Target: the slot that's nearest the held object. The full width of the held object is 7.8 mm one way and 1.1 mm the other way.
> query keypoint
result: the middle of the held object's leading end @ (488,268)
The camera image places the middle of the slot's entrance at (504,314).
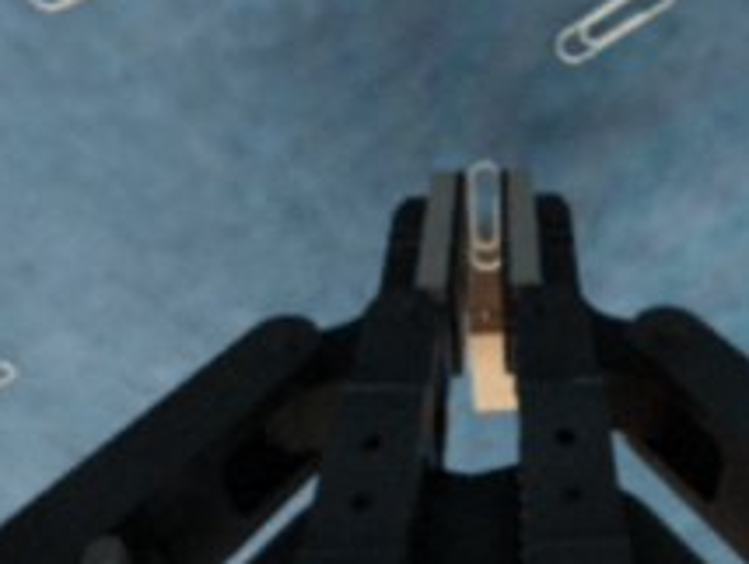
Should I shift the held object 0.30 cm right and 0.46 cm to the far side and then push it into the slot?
No. That move goes the wrong way. Tilt the held object's tail end 2° to the far side, pivoting on its leading end. Move the held object 0.30 cm right and 0.46 cm to the near side. Then push it straight in.
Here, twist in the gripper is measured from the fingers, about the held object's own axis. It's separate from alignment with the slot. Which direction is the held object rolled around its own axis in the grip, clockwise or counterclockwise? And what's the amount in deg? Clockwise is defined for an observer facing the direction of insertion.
Unclear from this view: somewhere between 3° clockwise and 30° counterclockwise. A closer look or another angle would help.
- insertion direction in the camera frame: [0.01, 0.77, 0.64]
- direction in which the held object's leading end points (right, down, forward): [0.00, 0.75, 0.66]
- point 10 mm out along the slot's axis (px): (502,280)
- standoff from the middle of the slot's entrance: 0.96 cm
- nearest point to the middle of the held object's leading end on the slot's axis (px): (502,281)
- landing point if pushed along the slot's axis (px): (490,300)
